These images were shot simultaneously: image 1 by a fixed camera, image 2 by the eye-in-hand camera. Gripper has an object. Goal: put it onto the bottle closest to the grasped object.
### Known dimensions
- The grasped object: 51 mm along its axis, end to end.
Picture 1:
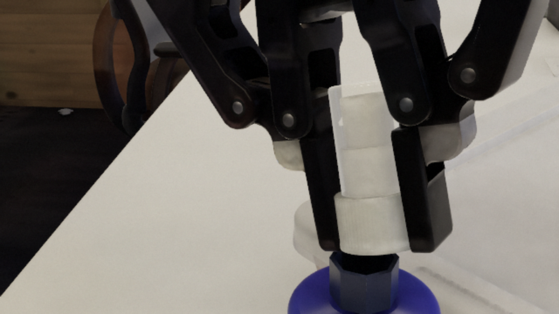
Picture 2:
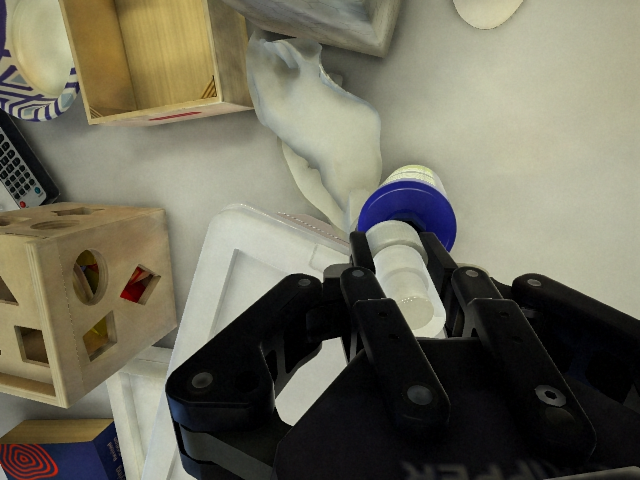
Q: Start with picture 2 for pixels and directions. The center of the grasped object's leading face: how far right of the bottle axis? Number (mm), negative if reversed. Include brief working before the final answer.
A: Leading end at (389, 246), bottle at (403, 239)
Gap along the axis ≈ 5.4 mm
Pushed straight on, it lands at (390, 243)
Its miss has a component of 11.2 px left
Scale that way ≈ 2.15 px/mm
Offset = 11.2 / 2.15 = 5.2 mm
Final answer: -5.2

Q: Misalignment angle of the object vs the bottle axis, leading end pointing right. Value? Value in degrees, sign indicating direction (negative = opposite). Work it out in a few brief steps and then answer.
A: Leading end at (389, 246)
50 mm back along its center line: (414, 320)
If it were straight, that would be at (377, 287)
The difference has a component of 44.2 px right
At about 3.03 px/mm, that's 44.2 / 3.03 = 14.6 mm
Its back end leans asin(14.6 / 50) = 17° that way, so its leading end points left
Final answer: -17

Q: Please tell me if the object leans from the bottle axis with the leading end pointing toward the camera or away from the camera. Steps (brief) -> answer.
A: Leading end at (389, 246)
50 mm back along its center line: (414, 320)
If it were straight, that would be at (377, 287)
The difference has a component of 25.8 px away from the camera
At about 2.69 px/mm, that's 25.8 / 2.69 = 9.6 mm
Its back end leans asin(9.6 / 50) = 11° that way, so its leading end points toward the camera
Final answer: Toward

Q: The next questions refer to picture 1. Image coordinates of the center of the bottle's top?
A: (364, 257)

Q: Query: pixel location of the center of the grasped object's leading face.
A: (384, 243)

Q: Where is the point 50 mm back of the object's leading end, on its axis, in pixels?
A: (363, 85)

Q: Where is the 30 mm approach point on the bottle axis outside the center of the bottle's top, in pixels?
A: (364, 174)

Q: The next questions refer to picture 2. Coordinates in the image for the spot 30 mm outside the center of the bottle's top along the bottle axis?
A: (399, 258)

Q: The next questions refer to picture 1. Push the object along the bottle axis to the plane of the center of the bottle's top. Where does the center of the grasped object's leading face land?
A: (383, 257)

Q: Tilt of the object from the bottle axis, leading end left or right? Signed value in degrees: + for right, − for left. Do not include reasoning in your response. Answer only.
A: 9

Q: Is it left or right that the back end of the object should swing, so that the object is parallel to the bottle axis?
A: Right
